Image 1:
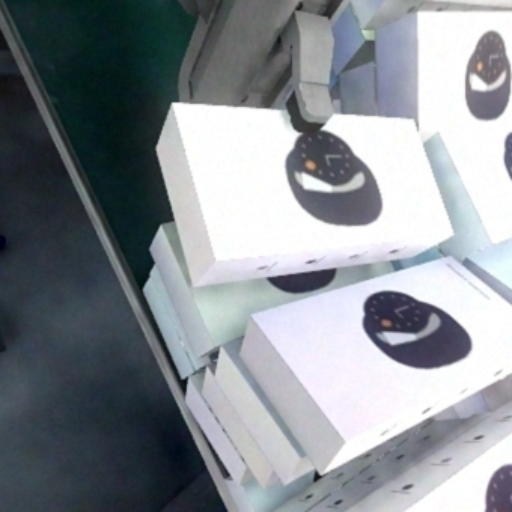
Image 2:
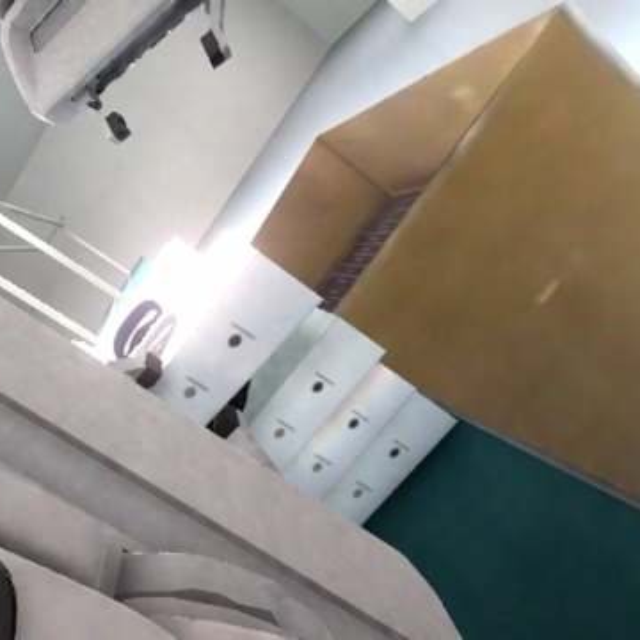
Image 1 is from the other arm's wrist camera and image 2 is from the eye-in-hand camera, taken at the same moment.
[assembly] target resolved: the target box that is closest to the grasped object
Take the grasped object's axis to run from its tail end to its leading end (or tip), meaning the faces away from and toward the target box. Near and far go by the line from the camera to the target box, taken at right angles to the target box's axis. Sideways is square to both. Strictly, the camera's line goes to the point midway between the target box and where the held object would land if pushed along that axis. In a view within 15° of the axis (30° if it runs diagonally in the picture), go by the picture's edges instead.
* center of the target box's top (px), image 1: (293, 252)
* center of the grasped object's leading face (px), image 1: (299, 209)
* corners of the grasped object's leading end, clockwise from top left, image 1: (155, 148), (376, 152), (412, 257), (193, 287)
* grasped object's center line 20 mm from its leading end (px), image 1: (317, 191)
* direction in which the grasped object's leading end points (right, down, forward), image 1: [-0.40, 0.22, 0.89]
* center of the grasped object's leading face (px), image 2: (194, 386)
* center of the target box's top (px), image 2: (220, 403)
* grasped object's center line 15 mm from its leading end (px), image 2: (173, 373)
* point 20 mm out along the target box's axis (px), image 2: (195, 387)
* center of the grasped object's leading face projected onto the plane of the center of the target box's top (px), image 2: (232, 410)
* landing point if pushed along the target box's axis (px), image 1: (277, 230)
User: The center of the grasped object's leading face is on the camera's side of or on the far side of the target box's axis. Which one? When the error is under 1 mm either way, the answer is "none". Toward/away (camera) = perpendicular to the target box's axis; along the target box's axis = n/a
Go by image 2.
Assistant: camera's side
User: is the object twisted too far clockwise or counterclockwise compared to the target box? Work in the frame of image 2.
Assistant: clockwise
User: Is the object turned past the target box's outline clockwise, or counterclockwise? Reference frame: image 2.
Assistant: clockwise
